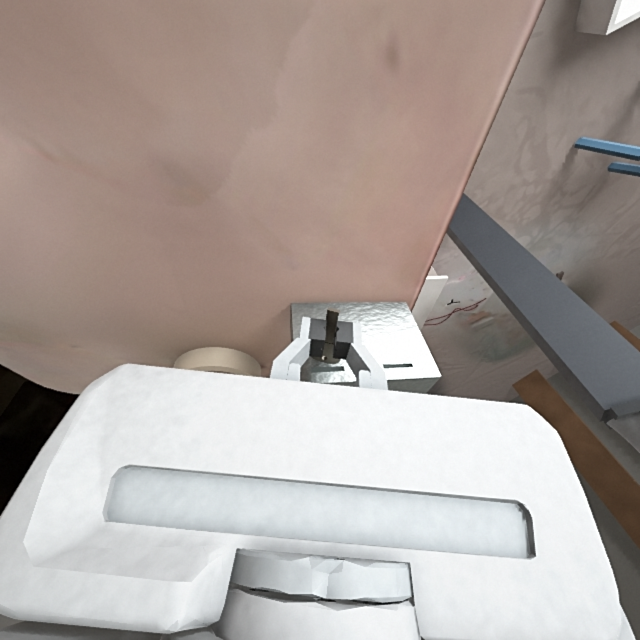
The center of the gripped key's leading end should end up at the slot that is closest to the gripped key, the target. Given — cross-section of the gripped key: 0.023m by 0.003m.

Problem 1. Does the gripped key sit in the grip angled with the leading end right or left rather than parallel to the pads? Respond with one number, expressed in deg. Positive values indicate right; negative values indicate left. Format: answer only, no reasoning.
0

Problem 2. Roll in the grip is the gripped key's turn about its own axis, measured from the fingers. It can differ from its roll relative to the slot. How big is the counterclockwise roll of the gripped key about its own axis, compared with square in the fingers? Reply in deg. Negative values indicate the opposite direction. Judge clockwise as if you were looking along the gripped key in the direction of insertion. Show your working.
Across its leading end, its midline runs from (313, 357) to (334, 363)
Square in the fingers, that would run from (312, 359) to (334, 361)
So it's rolled about 10° clockwise
So: -10

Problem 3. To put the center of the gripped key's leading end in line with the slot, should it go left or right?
Right

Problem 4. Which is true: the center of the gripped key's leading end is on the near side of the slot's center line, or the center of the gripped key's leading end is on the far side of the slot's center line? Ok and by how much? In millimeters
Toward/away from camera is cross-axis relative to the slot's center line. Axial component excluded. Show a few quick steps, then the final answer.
Leading end at (323, 360), slot at (327, 369)
Gap along the axis ≈ 1.9 mm
Pushed straight in, it lands at (323, 362)
Its miss has a component of 6.0 px to the far side
Scale that way ≈ 1.19 px/mm
Offset = 6.0 / 1.19 = 5.0 mm
So: 5.0 mm to the far side

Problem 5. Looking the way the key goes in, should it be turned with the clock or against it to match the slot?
Against it

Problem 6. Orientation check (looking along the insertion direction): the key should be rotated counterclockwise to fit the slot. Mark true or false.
True
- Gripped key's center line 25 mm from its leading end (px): (327, 340)
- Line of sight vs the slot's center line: 32 degrees
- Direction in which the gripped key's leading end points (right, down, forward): [-0.09, 0.65, 0.75]
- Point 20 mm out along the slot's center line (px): (331, 353)
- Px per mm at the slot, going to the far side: 1.2
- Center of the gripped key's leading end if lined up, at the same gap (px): (328, 367)
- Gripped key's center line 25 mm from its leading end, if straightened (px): (328, 339)
